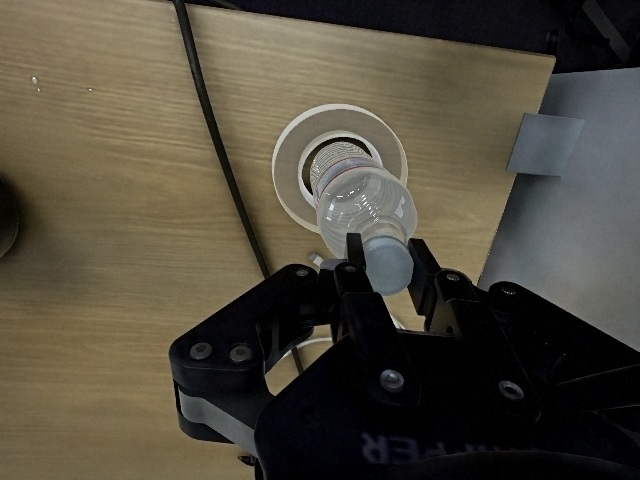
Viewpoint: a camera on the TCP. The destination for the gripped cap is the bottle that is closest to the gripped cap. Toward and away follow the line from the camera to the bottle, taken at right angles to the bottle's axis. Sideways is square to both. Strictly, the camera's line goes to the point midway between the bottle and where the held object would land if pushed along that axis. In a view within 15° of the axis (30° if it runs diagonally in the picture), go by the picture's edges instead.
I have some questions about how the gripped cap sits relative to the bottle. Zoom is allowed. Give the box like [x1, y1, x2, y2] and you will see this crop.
[340, 200, 440, 300]
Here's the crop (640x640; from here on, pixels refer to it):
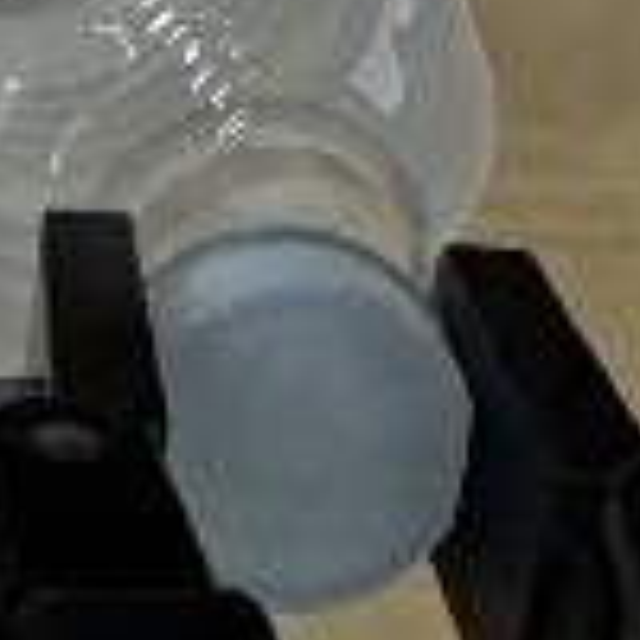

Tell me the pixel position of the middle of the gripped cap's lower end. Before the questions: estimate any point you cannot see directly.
[270, 401]

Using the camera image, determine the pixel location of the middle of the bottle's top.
[284, 324]

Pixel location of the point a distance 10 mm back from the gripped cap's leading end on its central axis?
[291, 445]

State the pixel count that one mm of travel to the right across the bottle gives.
12.6

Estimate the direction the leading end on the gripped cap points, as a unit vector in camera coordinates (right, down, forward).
[0.03, -0.26, 0.97]

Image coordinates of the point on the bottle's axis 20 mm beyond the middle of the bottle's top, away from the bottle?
[352, 445]

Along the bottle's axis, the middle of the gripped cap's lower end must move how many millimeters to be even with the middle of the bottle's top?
5 mm

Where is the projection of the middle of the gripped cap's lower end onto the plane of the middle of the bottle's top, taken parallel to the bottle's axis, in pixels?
[253, 369]

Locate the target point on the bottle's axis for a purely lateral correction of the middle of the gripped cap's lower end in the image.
[301, 355]

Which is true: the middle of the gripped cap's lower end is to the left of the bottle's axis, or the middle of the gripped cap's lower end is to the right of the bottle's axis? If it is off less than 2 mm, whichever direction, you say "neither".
Left

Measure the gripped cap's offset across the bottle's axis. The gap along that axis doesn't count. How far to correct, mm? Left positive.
-4 mm

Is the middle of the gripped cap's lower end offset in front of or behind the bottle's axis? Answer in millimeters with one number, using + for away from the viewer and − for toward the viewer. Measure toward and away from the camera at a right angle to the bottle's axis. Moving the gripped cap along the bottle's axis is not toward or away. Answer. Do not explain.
2

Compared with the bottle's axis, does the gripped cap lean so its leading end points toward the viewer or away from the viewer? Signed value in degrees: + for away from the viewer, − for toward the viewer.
10

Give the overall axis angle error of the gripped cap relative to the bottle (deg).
10 degrees
